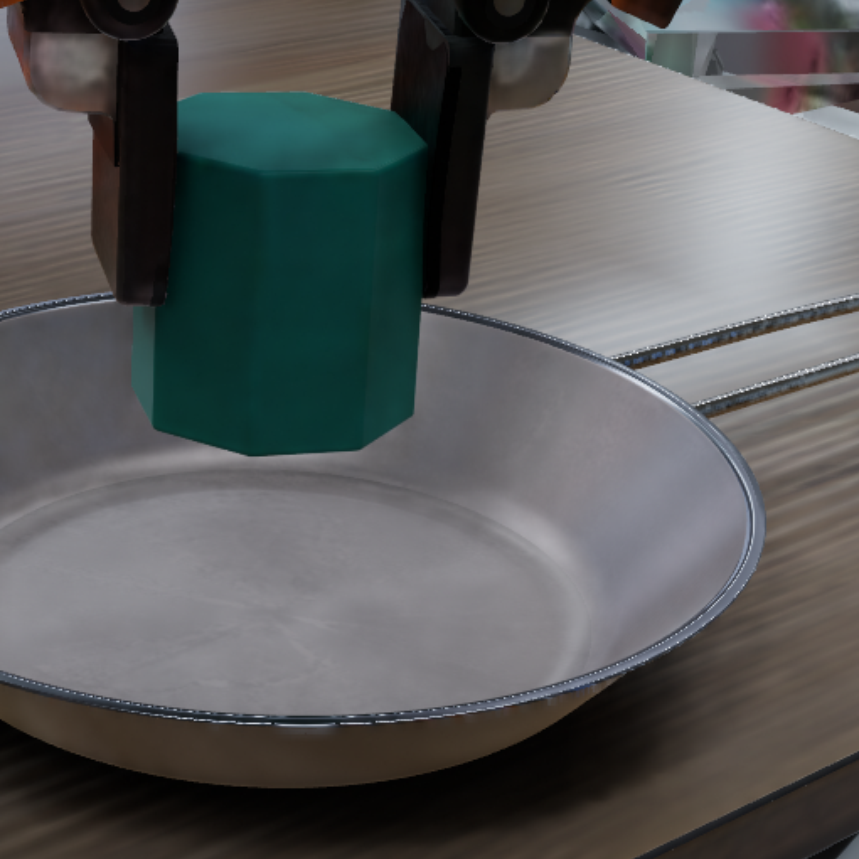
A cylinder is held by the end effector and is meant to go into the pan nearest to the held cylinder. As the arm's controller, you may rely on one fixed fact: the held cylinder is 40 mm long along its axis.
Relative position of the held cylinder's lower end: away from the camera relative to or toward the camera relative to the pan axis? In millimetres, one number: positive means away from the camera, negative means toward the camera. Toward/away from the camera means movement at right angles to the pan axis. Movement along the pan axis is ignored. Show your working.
Leading end at (272, 403), pan at (277, 471)
Gap along the axis ≈ 6.3 mm
Pushed straight in, it lands at (270, 444)
Its miss has a component of 26.5 px away from the camera
Scale that way ≈ 3.02 px/mm
Offset = 26.5 / 3.02 = 8.8 mm
Final answer: 8.8

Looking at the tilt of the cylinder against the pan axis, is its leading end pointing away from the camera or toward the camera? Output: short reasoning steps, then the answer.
If it were straight, the cylinder would be seen about 66° from end-on
It's seen about 68° from end-on
Its back end leans 68 - 66 = 2° away from the camera, so its leading end points toward the camera
Final answer: toward

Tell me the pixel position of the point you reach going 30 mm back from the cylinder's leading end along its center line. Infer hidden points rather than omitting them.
(281, 199)

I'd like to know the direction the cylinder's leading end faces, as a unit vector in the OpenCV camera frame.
[-0.08, 0.90, 0.42]

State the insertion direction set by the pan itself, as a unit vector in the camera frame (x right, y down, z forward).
[-0.08, 0.89, 0.45]

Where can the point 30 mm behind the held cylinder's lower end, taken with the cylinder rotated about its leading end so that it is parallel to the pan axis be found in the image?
(280, 201)

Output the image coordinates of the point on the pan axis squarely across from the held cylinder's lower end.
(279, 429)
